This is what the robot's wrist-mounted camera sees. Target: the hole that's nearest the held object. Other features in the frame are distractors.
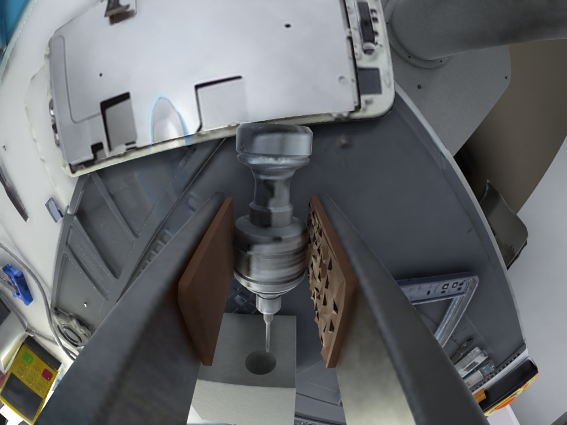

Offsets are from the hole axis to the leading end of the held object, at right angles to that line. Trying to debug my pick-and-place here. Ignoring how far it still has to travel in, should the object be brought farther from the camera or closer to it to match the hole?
Closer

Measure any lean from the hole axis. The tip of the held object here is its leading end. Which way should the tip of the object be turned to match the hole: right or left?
Right

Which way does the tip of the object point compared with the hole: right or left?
Left

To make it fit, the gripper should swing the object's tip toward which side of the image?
Right

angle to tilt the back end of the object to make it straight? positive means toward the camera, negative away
+4°

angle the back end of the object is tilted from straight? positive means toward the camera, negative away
-4°

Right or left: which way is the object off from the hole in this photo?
It's off to the right.

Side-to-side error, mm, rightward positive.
3.6 mm

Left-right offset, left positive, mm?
-3.6 mm
